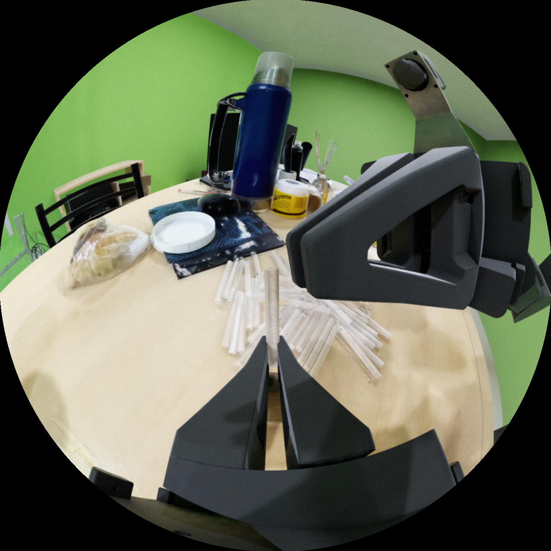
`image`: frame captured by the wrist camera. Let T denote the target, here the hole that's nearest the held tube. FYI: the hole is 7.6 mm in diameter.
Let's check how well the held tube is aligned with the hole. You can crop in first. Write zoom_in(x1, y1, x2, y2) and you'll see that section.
zoom_in(230, 310, 330, 410)
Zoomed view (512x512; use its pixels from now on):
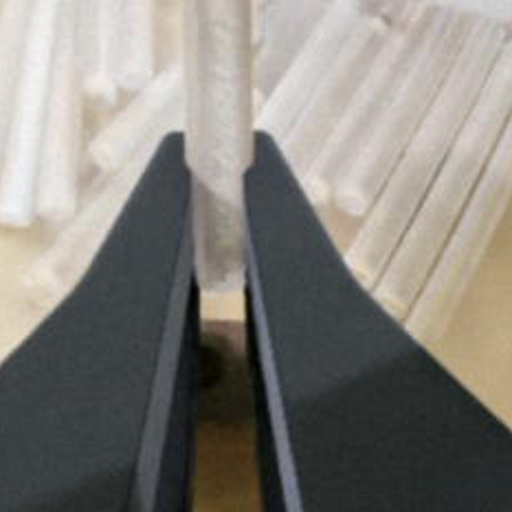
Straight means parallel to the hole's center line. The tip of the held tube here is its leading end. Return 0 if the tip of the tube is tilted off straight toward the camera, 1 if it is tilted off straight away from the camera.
0
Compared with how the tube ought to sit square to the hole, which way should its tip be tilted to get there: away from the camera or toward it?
Away from the camera
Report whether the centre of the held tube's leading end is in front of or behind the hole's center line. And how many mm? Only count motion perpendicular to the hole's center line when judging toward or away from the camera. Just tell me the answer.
behind, 0.4 mm
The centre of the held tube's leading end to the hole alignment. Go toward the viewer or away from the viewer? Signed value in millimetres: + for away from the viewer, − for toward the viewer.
-0.4
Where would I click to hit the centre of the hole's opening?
(194, 367)
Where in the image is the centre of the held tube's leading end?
(222, 275)
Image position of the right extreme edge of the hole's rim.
(227, 367)
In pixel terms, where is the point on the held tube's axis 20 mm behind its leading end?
(218, 121)
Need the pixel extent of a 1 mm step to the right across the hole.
8.5
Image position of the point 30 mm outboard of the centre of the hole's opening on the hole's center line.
(191, 172)
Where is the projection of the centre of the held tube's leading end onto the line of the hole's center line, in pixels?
(193, 278)
